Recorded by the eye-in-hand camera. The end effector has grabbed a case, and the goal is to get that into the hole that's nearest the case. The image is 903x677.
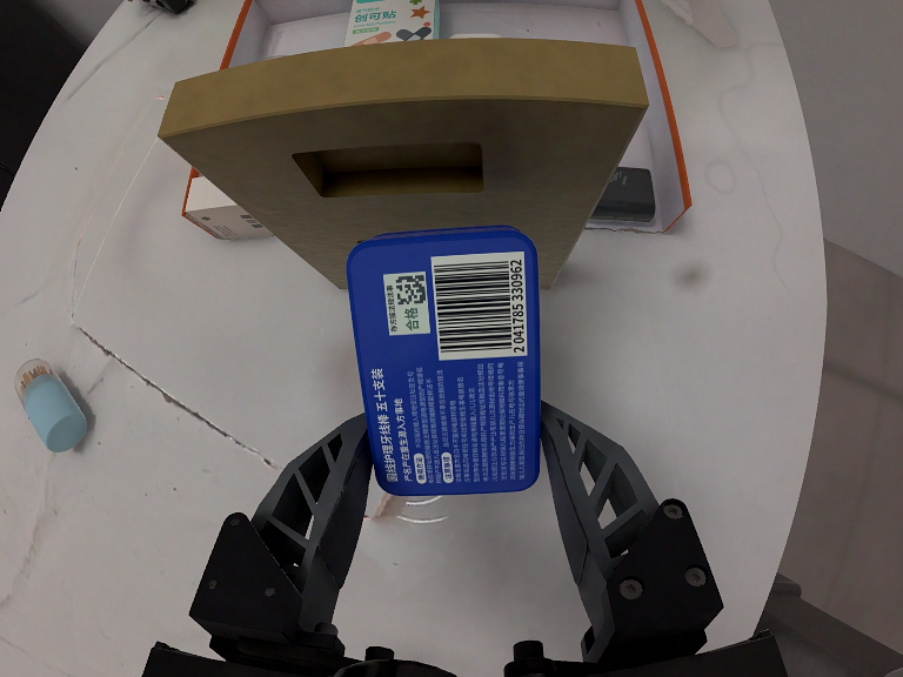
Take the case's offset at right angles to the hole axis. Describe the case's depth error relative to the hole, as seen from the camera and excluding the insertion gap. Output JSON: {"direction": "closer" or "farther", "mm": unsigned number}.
{"direction": "farther", "mm": 5}
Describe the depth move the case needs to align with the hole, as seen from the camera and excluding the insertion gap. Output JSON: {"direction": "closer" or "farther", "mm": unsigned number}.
{"direction": "closer", "mm": 5}
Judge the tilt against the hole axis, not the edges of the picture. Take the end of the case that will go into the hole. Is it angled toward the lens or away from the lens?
Toward the lens
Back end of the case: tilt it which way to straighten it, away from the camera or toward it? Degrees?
Toward the camera, 24.0°
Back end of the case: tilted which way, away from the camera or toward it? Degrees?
Away from the camera, 24.0°
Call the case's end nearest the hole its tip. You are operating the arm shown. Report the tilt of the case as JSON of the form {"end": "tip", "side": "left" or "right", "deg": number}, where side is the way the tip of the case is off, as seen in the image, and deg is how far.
{"end": "tip", "side": "left", "deg": 7.3}
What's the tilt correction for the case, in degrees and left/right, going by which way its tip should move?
7.3° right
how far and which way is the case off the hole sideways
16 mm right
